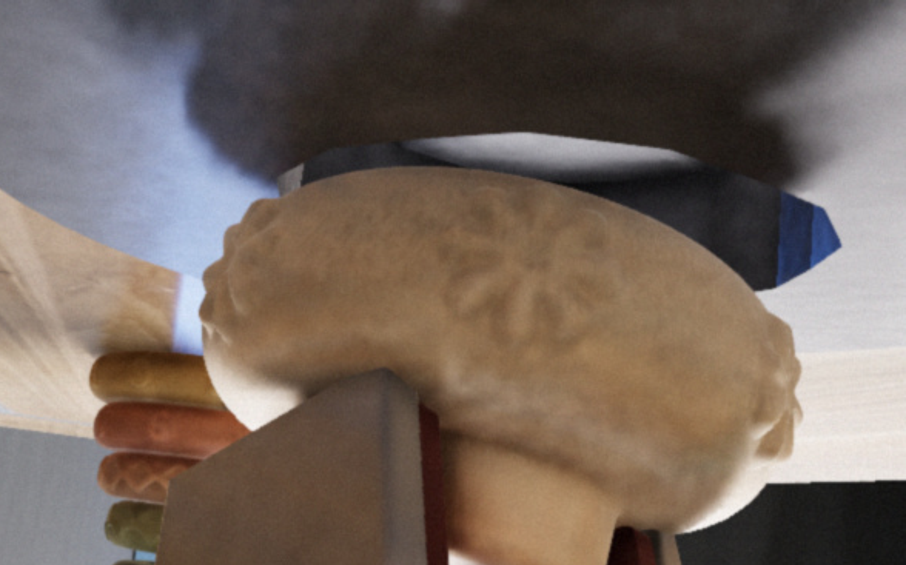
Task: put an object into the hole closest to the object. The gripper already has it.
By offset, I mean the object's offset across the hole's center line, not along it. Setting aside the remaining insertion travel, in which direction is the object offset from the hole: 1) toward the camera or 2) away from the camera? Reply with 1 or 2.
1
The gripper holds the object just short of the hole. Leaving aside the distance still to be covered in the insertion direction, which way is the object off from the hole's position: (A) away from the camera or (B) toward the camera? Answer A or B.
B
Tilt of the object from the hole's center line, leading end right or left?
right
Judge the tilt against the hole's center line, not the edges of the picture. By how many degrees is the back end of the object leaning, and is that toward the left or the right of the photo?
6°, toward the left.
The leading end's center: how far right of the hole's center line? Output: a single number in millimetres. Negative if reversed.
-3.2
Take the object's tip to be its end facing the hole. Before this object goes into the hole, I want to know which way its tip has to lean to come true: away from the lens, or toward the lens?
Toward the lens
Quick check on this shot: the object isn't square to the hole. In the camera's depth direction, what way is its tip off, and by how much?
Away from the camera, 11°
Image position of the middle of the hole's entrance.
[545, 237]
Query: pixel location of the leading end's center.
[506, 290]
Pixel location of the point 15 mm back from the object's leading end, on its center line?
[472, 442]
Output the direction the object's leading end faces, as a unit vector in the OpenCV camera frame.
[0.23, -0.90, 0.38]
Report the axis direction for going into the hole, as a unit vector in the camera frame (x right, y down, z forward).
[0.12, -0.97, 0.21]
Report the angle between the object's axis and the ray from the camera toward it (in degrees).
66
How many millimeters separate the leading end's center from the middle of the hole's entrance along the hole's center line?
8.6 mm
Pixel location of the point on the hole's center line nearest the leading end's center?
[537, 318]
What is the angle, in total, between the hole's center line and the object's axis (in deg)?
13
